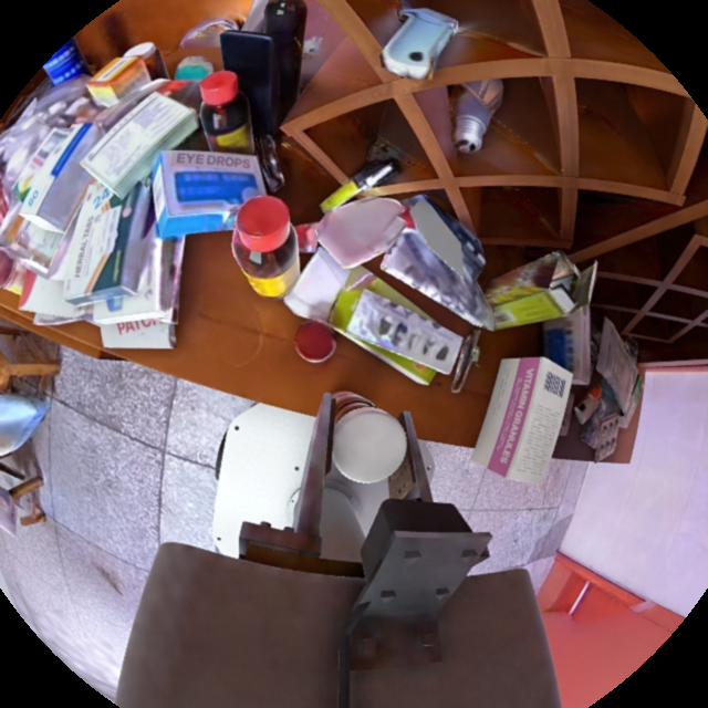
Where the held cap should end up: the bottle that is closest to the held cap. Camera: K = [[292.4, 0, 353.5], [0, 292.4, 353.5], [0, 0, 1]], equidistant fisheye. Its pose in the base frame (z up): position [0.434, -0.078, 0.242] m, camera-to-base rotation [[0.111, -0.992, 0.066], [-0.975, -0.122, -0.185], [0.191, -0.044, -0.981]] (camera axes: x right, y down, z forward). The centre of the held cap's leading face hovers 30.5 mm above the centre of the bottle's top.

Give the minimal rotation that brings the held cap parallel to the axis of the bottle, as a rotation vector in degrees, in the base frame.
[1, 2, 0]
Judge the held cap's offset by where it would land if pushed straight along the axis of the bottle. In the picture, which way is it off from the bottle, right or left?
left
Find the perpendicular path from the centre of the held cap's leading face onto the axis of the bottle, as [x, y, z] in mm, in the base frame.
[0.4, -3.7, 0.0]
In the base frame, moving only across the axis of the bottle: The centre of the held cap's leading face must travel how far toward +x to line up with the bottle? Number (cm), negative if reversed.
0.04
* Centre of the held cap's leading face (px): [366, 442]
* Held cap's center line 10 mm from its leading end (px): [370, 448]
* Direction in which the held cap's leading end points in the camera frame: [-0.17, 0.01, 0.99]
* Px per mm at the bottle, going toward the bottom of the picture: 1.6
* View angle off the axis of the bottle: 17°
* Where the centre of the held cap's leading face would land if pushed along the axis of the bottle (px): [354, 430]
